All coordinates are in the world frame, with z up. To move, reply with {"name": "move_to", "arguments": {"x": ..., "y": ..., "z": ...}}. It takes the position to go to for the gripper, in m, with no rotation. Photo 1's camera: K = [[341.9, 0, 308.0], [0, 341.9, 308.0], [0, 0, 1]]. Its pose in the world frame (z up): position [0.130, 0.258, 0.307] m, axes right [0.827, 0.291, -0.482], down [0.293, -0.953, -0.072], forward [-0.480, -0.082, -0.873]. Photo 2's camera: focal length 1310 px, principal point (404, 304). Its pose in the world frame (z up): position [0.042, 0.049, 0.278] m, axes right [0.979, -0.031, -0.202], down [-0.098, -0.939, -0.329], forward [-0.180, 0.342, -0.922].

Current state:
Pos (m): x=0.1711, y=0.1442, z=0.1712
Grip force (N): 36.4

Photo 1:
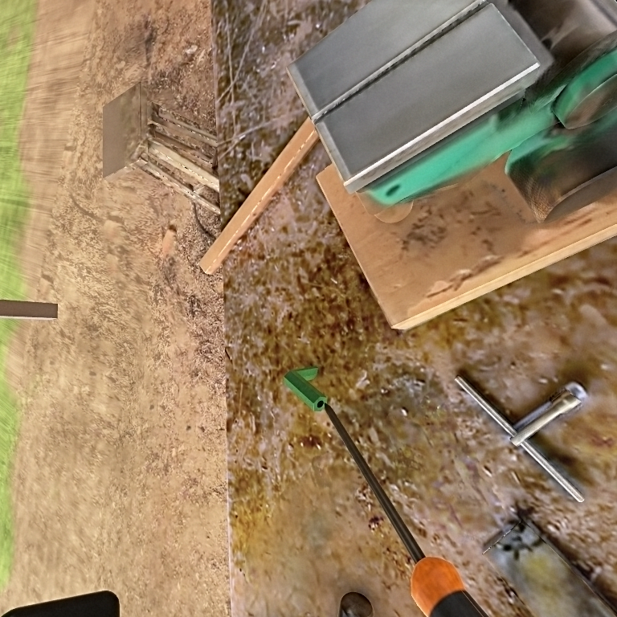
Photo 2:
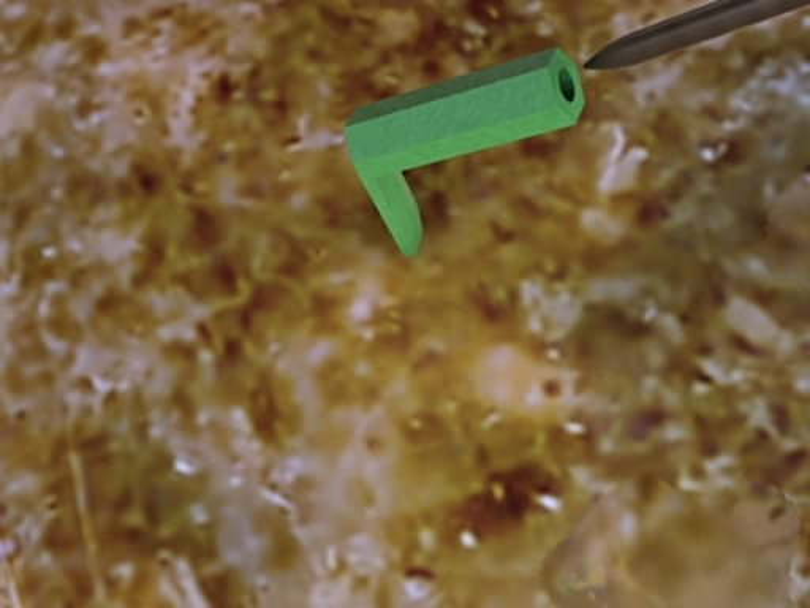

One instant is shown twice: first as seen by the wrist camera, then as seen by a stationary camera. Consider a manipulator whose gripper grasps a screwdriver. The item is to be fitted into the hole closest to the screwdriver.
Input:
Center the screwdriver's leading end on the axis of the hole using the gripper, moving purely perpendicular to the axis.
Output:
{"name": "move_to", "arguments": {"x": 0.1708, "y": 0.1413, "z": 0.1715}}

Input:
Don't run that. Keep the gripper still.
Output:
{"name": "move_to", "arguments": {"x": 0.1711, "y": 0.1442, "z": 0.1712}}
